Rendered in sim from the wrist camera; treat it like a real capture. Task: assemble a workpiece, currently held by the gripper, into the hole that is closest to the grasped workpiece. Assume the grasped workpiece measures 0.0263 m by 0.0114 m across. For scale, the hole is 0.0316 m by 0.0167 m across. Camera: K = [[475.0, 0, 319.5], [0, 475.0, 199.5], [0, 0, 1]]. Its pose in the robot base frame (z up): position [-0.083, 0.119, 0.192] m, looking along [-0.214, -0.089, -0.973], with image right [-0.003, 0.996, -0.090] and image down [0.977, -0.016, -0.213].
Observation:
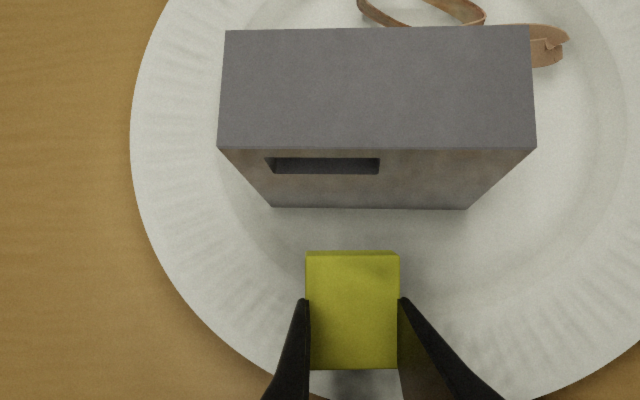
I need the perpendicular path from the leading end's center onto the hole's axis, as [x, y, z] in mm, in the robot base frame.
[-0.2, -8.0, 6.7]

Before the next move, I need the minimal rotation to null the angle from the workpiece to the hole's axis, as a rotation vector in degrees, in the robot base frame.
[0, -14, -1]

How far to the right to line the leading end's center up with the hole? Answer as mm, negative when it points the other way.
-8

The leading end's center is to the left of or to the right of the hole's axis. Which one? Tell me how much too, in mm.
Right, 8 mm
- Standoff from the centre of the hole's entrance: 24 mm
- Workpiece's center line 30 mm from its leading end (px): [350, 356]
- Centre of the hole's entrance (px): [323, 166]
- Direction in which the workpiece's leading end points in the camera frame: [0.00, -1.00, -0.03]
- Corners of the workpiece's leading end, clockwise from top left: [304, 250], [392, 249], [400, 255], [305, 256]

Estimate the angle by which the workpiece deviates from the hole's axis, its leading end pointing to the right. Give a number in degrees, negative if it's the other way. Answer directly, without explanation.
-1.4

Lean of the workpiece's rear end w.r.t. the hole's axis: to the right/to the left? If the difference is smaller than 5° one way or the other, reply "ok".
ok

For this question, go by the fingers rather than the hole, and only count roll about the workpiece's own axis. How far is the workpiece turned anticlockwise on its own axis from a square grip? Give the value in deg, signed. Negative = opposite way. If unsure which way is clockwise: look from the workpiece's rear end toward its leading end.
0.2

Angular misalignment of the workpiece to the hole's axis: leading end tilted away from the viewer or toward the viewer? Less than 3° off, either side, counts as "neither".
Toward

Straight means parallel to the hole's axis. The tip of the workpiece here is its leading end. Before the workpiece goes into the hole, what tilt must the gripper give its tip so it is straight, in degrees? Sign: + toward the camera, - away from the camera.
-14.2°

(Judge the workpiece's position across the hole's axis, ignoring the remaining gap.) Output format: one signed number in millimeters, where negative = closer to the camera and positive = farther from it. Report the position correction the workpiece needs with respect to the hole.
-6

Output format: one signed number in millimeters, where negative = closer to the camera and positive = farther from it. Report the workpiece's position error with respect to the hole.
6
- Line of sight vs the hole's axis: 73.7°

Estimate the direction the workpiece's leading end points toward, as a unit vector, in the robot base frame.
[-0.97, 0.02, 0.25]

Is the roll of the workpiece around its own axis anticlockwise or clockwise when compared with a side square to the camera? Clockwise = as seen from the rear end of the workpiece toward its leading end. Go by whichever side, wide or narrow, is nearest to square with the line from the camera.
Clockwise
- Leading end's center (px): [350, 252]

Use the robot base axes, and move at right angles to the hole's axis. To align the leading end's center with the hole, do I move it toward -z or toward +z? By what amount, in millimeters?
+z, 7 mm
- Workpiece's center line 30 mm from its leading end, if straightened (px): [349, 362]

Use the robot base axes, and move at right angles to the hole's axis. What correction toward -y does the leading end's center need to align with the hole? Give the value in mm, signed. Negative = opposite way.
8
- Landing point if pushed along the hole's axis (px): [352, 172]
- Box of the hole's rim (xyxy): [262, 157, 380, 174]

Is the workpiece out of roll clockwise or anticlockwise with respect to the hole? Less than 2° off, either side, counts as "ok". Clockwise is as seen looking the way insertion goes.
Clockwise

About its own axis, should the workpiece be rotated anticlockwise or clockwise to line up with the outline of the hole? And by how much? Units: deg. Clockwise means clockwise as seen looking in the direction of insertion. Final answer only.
Anticlockwise, 7.5°
